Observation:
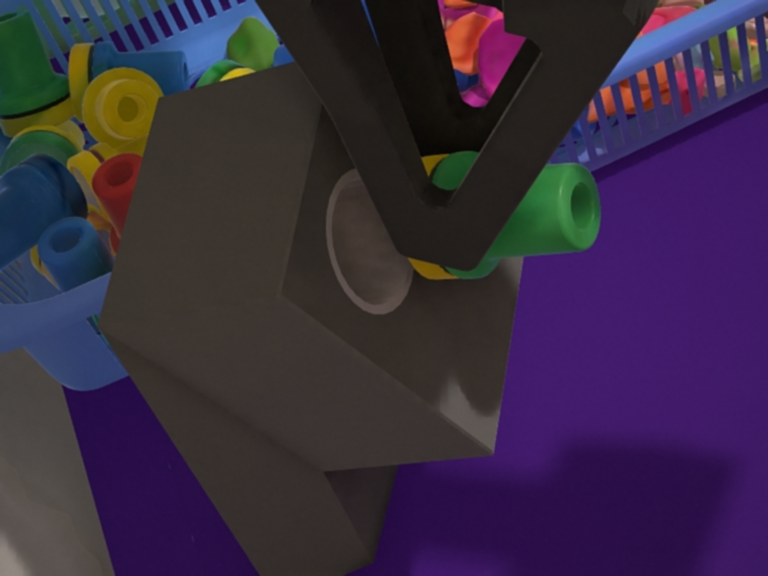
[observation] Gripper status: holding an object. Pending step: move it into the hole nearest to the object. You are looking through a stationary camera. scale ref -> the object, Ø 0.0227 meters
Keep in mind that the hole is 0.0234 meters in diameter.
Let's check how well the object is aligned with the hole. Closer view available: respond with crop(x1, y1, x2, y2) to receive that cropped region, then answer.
crop(190, 20, 580, 410)
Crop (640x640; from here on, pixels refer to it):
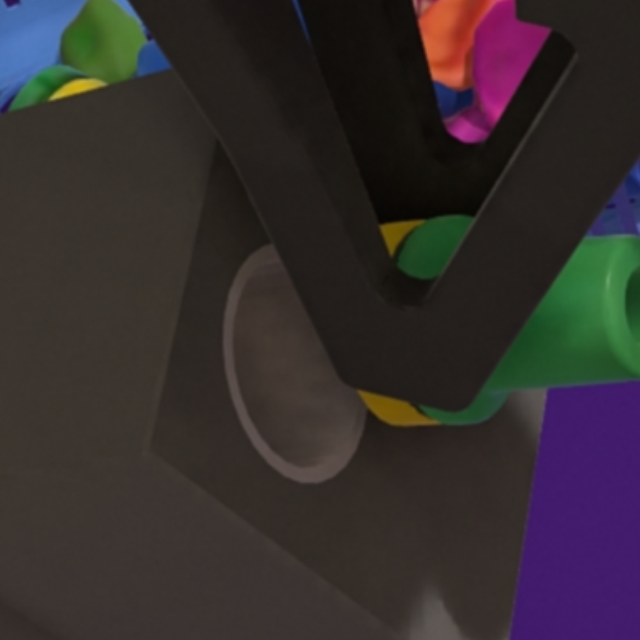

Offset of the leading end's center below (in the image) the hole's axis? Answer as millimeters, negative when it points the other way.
-2.1

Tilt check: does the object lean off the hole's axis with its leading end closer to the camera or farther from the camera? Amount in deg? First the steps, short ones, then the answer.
If it were straight, the object would be seen about 57° from end-on
It's seen about 58° from end-on
Its tail end leans 58 - 57 = 1° farther from the camera, so its leading end points closer to the camera
Answer: 1° closer

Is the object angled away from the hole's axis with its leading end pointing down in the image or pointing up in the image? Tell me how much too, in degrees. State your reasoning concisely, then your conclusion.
Leading end at [393, 324]
20 mm back along its center line: [550, 313]
If it were straight, that would be at [546, 295]
The difference has a component of 17.9 px down in the image
At about 9.34 px/mm, that's 17.9 / 9.34 = 1.9 mm
Its tail end leans asin(1.9 / 20) = 5° that way, so its leading end points up in the image
Answer: 5° up

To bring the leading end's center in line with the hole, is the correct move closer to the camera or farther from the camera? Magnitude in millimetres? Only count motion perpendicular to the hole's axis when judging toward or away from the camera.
9.7 mm closer

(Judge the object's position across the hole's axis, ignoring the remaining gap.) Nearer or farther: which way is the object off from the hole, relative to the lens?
Farther
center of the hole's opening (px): [298, 362]
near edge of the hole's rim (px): [235, 374]
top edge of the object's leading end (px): [382, 223]
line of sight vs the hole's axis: 55°
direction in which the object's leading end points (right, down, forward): [-0.83, 0.04, 0.56]
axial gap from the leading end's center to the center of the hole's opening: 6.7 mm
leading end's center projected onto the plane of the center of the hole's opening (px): [343, 334]
